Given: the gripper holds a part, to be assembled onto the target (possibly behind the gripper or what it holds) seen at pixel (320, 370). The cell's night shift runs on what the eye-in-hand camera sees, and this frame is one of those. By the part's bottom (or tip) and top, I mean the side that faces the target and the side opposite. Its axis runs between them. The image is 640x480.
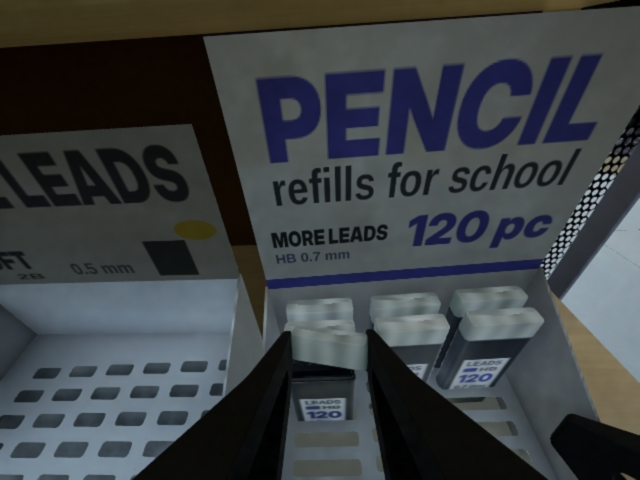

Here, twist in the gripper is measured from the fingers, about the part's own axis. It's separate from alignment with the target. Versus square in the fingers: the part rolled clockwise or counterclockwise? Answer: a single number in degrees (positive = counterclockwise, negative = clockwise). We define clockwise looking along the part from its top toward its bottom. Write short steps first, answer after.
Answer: Across its bottom, its midline runs from (293, 353) to (367, 365)
Square in the fingers, that would run from (291, 360) to (367, 358)
So it's rolled about 15° clockwise
So: -15
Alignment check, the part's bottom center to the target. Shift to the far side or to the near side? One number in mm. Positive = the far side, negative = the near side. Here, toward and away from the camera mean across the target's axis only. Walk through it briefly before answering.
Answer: Bottom at (329, 359), target at (320, 370)
Gap along the axis ≈ 12.2 mm
Pushed straight on, it lands at (329, 373)
Its miss has a component of 4.0 px to the near side
Scale that way ≈ 2.23 px/mm
Offset = 4.0 / 2.23 = 1.8 mm
So: 1.8
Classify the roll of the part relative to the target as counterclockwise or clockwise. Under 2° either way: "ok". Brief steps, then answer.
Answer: Across its bottom, its midline runs from (293, 353) to (367, 365)
Matched to the target, that would run from (291, 360) to (367, 358)
So it's rolled about 15° clockwise
So: clockwise
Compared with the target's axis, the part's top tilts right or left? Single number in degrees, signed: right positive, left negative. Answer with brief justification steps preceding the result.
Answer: Bottom at (329, 359)
10 mm back along its center line: (328, 338)
If it were straight, that would be at (328, 345)
The difference has a component of 0.7 px right
At about 2.45 px/mm, that's 0.7 / 2.45 = 0.3 mm
Its top leans asin(0.3 / 10) = 2° that way, so its bottom points left
So: 2
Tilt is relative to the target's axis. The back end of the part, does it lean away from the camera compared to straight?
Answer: Yes
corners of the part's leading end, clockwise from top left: (297, 347), (368, 358), (366, 372), (290, 359)
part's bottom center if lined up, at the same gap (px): (318, 355)
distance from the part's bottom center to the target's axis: 4.6 mm
